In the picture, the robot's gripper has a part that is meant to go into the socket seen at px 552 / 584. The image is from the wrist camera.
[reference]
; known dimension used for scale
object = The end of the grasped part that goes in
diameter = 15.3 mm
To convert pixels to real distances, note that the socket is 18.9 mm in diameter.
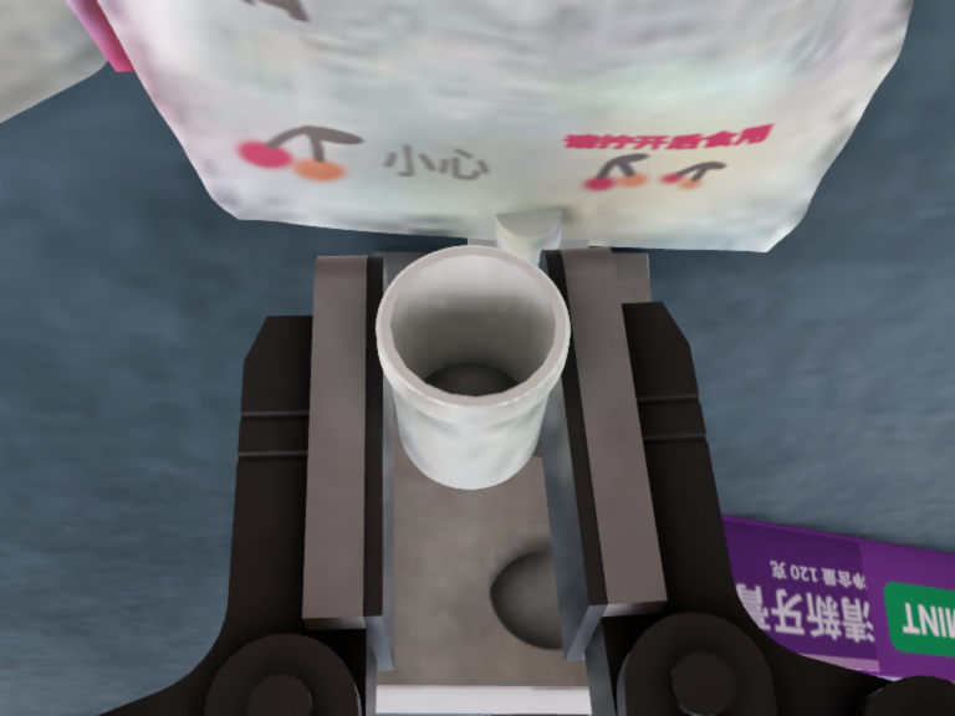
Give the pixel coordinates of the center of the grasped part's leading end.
(469, 430)
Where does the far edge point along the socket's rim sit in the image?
(557, 523)
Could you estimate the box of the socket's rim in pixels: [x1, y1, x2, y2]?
[488, 523, 616, 649]
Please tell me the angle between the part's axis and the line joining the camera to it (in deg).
25.7°
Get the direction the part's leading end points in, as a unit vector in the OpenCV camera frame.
[-0.02, 0.49, 0.87]
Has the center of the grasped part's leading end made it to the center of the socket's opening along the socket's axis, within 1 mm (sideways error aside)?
no
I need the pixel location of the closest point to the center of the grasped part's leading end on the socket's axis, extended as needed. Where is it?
(582, 440)
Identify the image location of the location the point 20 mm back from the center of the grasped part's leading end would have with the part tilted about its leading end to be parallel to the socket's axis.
(467, 337)
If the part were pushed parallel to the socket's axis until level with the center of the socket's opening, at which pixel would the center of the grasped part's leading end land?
(471, 576)
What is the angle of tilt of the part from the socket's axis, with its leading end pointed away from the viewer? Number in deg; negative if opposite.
-1.2
